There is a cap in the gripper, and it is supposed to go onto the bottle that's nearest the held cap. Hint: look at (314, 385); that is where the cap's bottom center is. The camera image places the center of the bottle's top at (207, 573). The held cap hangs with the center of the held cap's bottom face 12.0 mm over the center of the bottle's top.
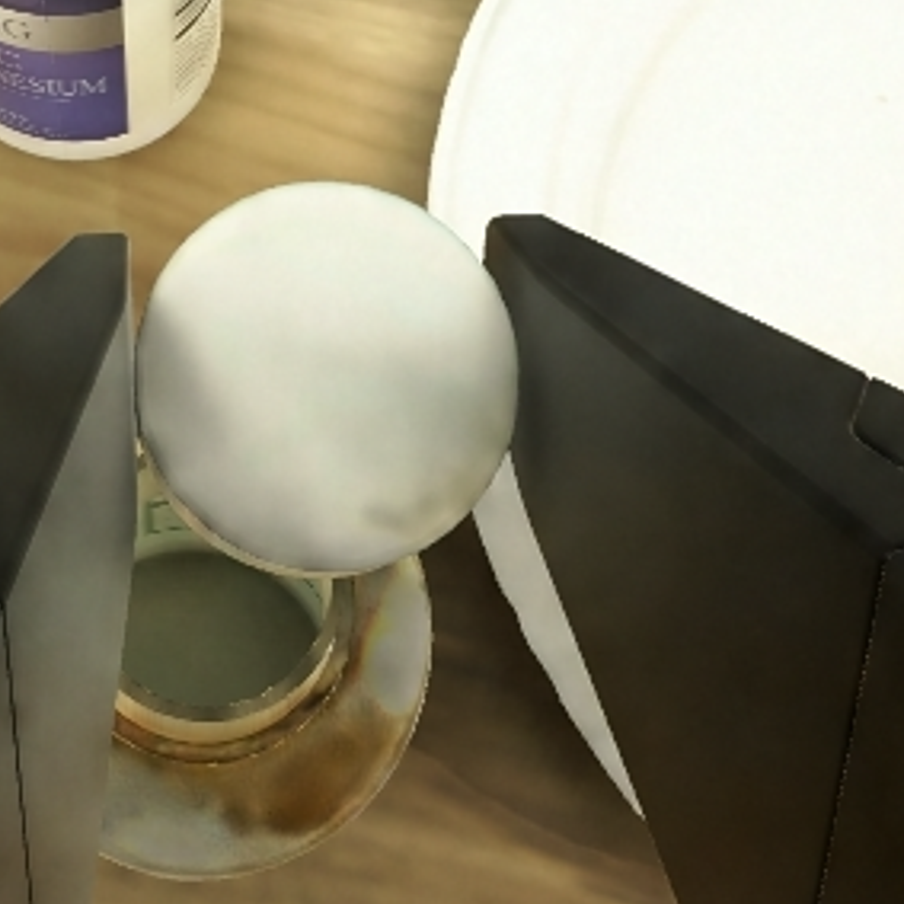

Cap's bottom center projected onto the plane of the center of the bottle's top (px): (301, 429)
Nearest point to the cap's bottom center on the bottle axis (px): (210, 542)
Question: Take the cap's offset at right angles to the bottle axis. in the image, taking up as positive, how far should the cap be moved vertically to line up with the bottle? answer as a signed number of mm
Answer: -11 mm
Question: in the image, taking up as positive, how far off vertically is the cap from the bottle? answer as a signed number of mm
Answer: +11 mm
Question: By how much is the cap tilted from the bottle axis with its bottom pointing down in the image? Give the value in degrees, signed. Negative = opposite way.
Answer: -11
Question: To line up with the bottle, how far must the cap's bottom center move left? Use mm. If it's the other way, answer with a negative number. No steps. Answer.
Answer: 8
